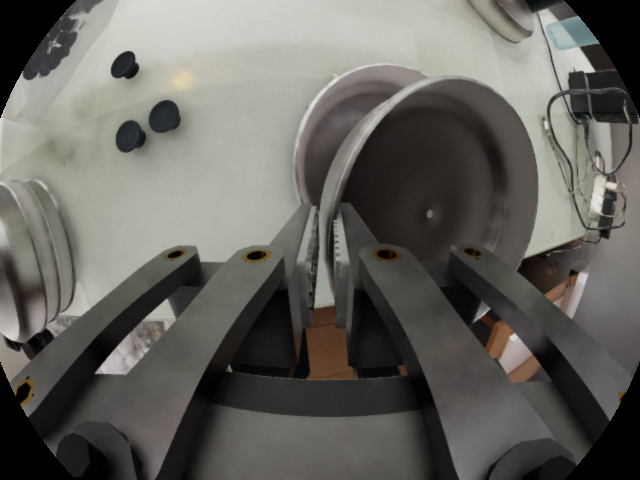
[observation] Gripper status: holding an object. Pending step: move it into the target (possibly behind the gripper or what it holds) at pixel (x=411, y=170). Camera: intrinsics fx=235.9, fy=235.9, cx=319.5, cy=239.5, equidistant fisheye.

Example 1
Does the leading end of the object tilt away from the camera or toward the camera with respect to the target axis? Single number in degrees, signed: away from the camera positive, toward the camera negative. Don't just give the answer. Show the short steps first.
Leading end at (428, 213)
30 mm back along its center line: (460, 228)
If it were straight, that would be at (460, 222)
The difference has a component of 1.0 px away from the camera
At about 1.2 px/mm, that's 1.0 / 1.2 = 0.8 mm
Its back end leans asin(0.8 / 30) = 2° that way, so its leading end points toward the camera
Answer: -2

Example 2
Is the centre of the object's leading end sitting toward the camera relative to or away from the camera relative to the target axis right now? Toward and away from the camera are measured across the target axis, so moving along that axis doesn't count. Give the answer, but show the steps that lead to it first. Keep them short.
Leading end at (428, 213), target at (411, 170)
Gap along the axis ≈ 14.2 mm
Pushed straight in, it lands at (416, 209)
Its miss has a component of 9.1 px away from the camera
Scale that way ≈ 1.18 px/mm
Offset = 9.1 / 1.18 = 7.7 mm
Answer: Away

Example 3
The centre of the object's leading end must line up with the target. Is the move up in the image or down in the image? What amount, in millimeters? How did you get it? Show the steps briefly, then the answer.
Leading end at (428, 213), target at (411, 170)
Gap along the axis ≈ 14.2 mm
Pushed straight in, it lands at (416, 209)
Its miss has a component of 38.0 px down in the image
Scale that way ≈ 1.45 px/mm
Offset = 38.0 / 1.45 = 26.2 mm
Answer: 26.2 mm up

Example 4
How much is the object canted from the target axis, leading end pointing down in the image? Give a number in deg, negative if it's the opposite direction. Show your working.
Leading end at (428, 213)
30 mm back along its center line: (460, 228)
If it were straight, that would be at (460, 222)
The difference has a component of 5.7 px down in the image
At about 1.82 px/mm, that's 5.7 / 1.82 = 3.1 mm
Its back end leans asin(3.1 / 30) = 6° that way, so its leading end points up in the image
Answer: -6

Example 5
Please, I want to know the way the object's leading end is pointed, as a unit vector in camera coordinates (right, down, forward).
[-0.22, -0.36, 0.91]
